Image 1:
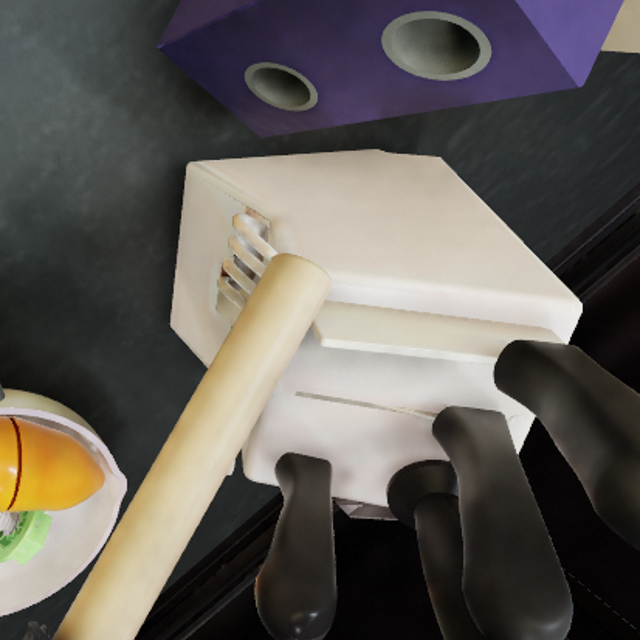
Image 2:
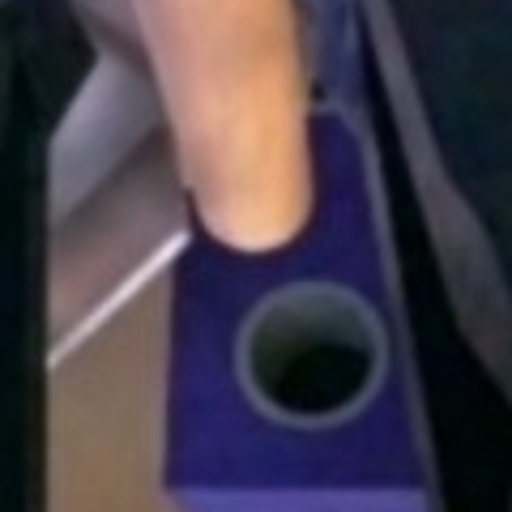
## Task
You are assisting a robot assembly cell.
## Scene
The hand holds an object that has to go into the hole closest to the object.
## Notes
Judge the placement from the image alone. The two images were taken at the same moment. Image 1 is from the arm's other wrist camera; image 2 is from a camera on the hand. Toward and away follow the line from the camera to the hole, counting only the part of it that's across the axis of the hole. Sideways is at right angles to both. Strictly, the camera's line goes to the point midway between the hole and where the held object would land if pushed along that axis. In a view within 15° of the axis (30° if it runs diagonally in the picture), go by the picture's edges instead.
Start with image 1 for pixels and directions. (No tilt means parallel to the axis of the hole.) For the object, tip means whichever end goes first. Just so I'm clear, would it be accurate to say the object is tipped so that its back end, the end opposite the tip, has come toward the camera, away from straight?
Yes

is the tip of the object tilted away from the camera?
yes

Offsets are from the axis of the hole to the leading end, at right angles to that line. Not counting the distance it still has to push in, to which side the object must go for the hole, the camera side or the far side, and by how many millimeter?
To the camera side, 5.9 mm.

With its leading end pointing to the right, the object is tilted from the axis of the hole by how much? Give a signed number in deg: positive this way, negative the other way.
2

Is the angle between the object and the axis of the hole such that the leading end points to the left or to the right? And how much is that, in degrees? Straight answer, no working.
Right, 2 deg

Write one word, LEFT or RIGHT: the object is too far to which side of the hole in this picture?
LEFT

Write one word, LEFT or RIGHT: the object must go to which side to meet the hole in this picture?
RIGHT

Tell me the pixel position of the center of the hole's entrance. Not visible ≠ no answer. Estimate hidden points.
(433, 47)

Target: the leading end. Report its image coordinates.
(303, 267)

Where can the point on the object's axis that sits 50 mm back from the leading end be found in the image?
(198, 457)

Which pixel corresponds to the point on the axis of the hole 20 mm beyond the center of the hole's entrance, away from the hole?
(395, 123)

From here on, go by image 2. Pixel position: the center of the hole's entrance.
(311, 353)

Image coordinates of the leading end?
(255, 197)

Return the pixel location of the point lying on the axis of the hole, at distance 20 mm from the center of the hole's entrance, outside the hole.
(296, 321)

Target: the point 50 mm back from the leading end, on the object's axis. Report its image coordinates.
(220, 57)

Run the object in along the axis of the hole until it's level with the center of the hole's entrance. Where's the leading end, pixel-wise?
(304, 308)

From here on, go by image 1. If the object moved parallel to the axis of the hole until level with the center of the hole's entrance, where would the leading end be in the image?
(409, 58)

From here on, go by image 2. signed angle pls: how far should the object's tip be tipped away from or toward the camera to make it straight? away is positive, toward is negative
-2°

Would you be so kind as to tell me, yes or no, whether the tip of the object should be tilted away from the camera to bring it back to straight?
No
